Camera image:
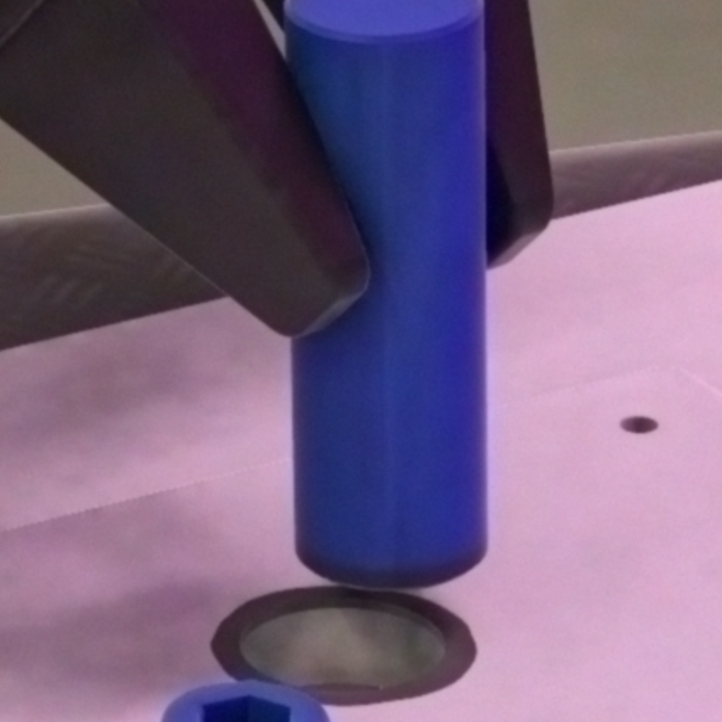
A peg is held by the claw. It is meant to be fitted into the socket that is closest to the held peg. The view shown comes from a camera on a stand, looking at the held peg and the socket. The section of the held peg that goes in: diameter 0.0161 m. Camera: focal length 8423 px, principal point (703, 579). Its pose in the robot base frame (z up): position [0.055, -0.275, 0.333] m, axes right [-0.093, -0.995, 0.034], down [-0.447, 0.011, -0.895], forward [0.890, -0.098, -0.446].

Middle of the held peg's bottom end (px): (391, 550)
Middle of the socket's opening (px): (342, 644)
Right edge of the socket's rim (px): (446, 646)
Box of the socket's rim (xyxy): [239, 598, 446, 691]
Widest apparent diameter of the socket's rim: 207 px
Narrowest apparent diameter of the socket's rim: 94 px
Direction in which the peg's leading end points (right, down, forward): [-0.01, 0.89, 0.45]
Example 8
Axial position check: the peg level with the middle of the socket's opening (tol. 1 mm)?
No
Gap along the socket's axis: 6.2 mm
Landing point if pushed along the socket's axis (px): (390, 617)
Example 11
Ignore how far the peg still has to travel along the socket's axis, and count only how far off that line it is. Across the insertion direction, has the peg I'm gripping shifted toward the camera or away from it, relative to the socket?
It has shifted away from the camera.
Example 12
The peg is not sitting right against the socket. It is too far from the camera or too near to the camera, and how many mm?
Too far from the camera, by 5.2 mm.
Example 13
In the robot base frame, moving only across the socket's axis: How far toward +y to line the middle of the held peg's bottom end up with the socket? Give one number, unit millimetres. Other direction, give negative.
+4.3
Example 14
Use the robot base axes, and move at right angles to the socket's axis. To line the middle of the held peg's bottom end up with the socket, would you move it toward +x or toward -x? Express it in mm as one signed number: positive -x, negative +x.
+4.9
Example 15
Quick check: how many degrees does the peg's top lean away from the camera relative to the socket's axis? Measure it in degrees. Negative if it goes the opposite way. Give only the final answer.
0
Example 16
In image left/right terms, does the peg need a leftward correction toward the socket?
Yes
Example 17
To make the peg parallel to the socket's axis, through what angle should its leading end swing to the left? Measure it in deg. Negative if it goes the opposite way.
+2
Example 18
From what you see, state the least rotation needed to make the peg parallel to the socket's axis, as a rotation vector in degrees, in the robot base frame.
[2, 0, 0]
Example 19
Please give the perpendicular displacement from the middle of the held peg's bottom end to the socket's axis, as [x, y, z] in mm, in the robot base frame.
[-4.9, 4.3, 0.0]
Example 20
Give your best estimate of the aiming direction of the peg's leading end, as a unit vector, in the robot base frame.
[0.00, -0.03, -1.00]
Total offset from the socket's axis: 6.5 mm
